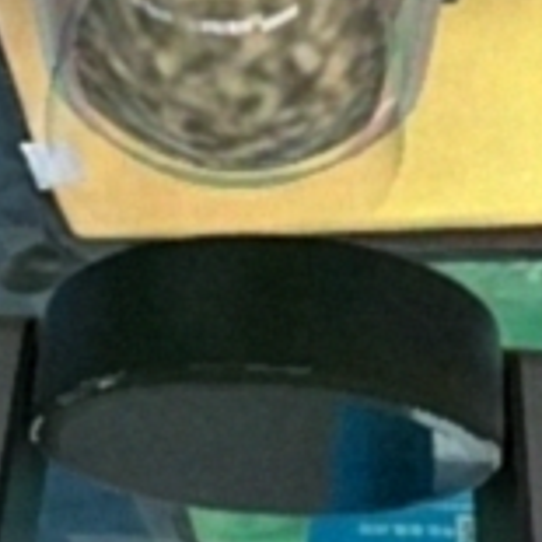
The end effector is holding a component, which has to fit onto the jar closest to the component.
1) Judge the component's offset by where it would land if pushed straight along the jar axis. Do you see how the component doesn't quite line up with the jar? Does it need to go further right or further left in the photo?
It needs to go further left.
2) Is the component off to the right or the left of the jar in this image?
The right
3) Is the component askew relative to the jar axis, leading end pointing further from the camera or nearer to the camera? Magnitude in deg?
11° nearer
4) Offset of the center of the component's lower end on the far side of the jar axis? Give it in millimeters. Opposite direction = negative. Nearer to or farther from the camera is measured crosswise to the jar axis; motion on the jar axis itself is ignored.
-0.7
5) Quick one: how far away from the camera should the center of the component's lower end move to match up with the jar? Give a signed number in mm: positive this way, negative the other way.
0.7
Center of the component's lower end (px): (268, 343)
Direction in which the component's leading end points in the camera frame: [0.07, -0.93, 0.35]
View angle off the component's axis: 66°
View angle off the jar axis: 43°
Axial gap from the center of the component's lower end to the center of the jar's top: 48.9 mm
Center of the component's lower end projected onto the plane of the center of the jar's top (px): (281, 107)
